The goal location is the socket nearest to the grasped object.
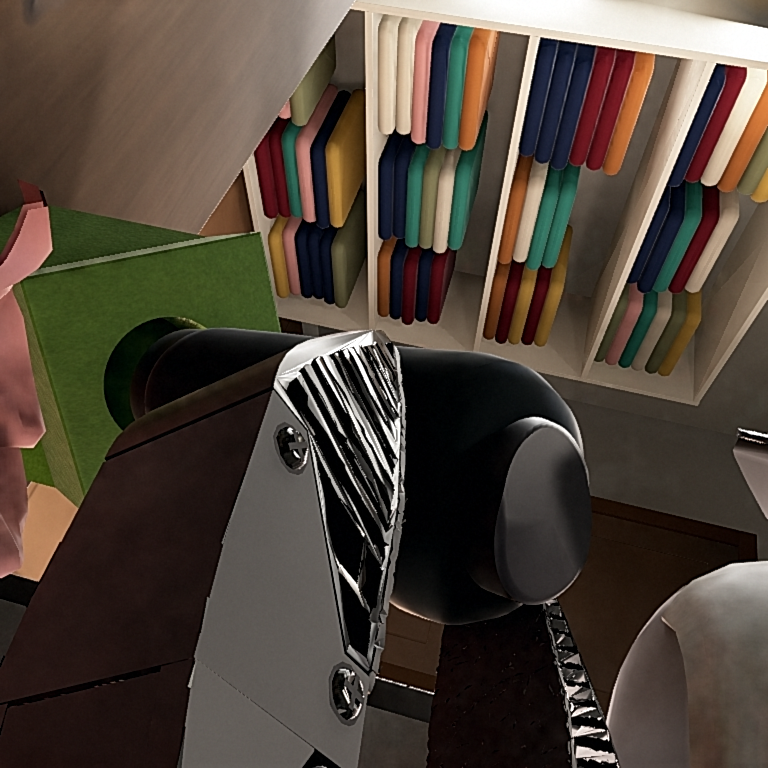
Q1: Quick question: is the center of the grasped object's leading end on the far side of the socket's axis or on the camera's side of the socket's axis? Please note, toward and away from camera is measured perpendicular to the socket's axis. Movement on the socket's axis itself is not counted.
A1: camera's side

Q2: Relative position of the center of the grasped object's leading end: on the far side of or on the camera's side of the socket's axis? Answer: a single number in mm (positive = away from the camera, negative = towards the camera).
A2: -3.2

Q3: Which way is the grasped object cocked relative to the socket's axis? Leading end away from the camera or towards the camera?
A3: towards

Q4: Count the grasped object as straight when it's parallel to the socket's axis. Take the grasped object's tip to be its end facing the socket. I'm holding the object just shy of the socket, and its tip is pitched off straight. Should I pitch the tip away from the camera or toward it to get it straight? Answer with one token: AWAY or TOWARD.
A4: AWAY
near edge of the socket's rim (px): (107, 362)

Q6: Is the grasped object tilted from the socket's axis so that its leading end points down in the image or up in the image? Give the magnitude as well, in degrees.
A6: up, 1 degree

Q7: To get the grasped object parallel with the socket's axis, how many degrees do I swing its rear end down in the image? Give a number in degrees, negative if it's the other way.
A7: -1
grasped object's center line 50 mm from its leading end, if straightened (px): (270, 414)
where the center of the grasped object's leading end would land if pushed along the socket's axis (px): (161, 381)
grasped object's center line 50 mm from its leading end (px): (278, 421)
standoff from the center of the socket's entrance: 22.4 mm
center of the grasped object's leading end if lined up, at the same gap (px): (199, 391)
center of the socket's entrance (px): (171, 382)
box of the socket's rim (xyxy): [103, 316, 231, 447]
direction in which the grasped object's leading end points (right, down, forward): [-0.65, -0.15, 0.75]
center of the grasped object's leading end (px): (189, 389)
